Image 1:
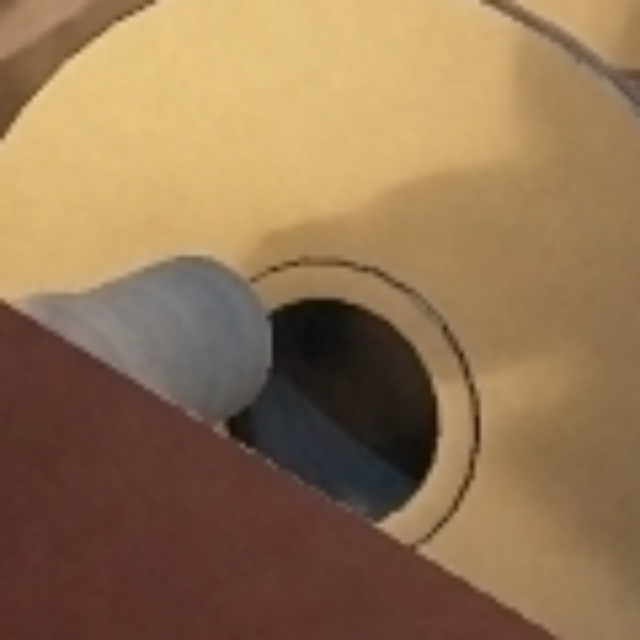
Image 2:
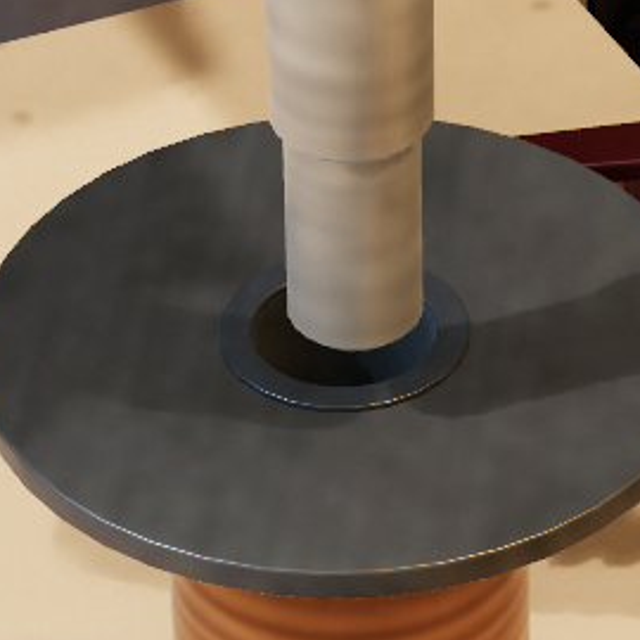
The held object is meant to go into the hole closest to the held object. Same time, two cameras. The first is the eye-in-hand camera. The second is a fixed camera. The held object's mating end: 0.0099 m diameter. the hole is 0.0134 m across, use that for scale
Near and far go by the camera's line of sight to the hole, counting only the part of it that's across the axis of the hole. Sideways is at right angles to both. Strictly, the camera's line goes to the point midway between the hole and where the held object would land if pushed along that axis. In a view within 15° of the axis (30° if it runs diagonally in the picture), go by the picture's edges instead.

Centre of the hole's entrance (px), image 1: x=329, y=413
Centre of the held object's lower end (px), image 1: x=202, y=335
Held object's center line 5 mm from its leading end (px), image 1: x=167, y=351
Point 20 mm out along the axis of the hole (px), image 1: x=198, y=492
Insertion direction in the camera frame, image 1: [0.44, -0.04, 0.90]
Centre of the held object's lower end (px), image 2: x=355, y=316
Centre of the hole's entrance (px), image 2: x=344, y=328
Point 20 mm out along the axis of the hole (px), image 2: x=339, y=112
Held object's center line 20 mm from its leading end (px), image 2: x=351, y=99
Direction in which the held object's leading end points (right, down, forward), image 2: [0.02, 0.78, 0.62]
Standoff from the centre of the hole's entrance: 7.2 mm
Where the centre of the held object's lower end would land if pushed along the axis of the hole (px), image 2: x=356, y=393
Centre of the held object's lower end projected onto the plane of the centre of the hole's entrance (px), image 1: x=249, y=312

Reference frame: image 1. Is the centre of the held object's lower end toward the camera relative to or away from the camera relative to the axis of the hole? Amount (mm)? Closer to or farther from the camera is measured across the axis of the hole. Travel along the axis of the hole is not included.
Away, 1.6 mm

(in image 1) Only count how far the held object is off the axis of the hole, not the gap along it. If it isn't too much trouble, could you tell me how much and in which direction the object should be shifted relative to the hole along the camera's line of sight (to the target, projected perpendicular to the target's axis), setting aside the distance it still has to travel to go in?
1.6 mm toward the camera

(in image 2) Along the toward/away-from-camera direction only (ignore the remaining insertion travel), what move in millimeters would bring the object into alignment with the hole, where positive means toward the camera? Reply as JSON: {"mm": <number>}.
{"mm": -7.8}
